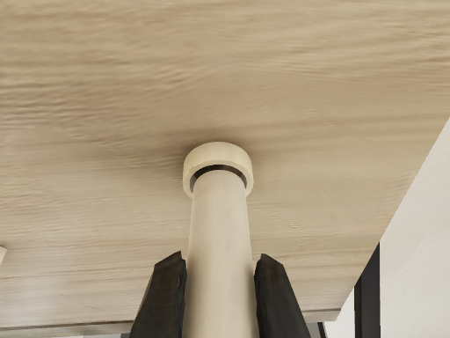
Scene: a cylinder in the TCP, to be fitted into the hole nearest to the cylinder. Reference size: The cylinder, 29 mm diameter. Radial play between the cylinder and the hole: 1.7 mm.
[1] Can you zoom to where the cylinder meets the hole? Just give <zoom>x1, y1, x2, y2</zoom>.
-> <zoom>100, 88, 350, 338</zoom>
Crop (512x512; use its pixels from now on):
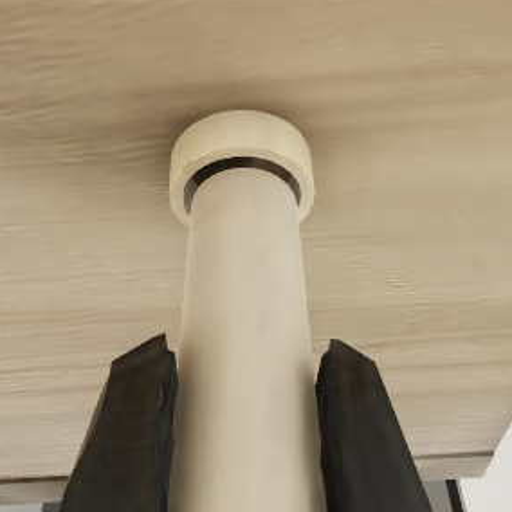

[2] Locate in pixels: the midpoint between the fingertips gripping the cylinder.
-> (245, 363)

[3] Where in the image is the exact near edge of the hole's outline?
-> (240, 156)

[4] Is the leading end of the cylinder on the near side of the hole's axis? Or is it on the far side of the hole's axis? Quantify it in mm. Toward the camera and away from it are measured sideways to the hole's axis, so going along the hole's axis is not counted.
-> 0 mm

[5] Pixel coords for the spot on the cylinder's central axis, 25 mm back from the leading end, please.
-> (244, 276)

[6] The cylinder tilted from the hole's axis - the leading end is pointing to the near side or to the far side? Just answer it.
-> Far side

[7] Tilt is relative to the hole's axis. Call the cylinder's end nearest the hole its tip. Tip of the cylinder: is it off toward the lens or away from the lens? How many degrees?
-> Away from the lens, 8°

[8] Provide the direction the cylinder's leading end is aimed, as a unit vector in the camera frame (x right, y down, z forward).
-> [-0.02, -0.62, 0.79]

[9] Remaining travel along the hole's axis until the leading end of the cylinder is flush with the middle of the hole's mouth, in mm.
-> 3 mm

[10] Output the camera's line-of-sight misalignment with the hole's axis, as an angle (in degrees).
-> 49

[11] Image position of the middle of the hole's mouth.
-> (242, 198)

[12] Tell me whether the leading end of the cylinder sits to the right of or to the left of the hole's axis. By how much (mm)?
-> 0 mm

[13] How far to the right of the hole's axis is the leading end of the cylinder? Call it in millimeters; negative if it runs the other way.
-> 0

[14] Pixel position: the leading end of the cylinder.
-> (244, 208)

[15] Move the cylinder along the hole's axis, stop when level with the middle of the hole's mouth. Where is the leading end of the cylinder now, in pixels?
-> (243, 199)
